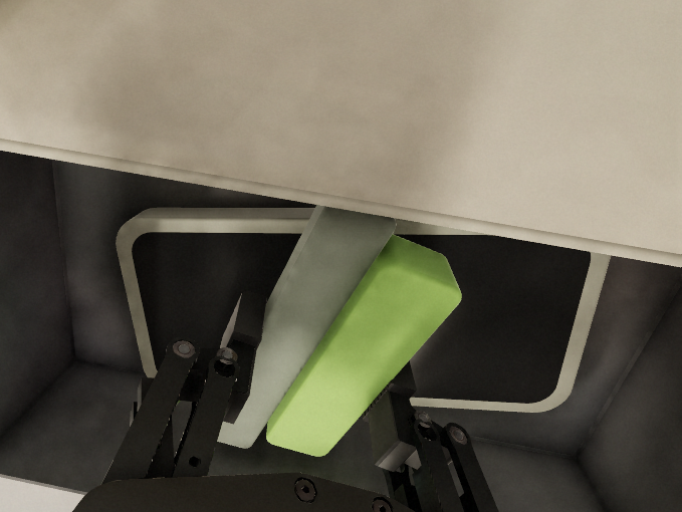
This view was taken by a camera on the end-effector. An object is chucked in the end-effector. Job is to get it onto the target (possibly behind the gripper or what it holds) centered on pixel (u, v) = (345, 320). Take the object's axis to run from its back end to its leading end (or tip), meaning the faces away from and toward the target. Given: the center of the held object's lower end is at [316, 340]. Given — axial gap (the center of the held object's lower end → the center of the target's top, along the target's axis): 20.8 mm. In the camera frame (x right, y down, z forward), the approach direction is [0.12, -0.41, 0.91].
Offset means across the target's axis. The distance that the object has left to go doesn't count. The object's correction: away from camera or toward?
Away from the camera.
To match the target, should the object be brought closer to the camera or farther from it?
Farther
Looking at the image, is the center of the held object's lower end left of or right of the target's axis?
left
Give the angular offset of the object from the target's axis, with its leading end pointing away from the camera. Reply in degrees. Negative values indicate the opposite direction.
-11
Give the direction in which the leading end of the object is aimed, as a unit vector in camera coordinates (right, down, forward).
[0.04, -0.58, 0.81]
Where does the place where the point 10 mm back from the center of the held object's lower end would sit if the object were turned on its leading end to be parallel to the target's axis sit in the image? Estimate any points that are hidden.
[313, 360]
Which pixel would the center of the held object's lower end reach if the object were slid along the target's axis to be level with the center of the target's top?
[320, 306]
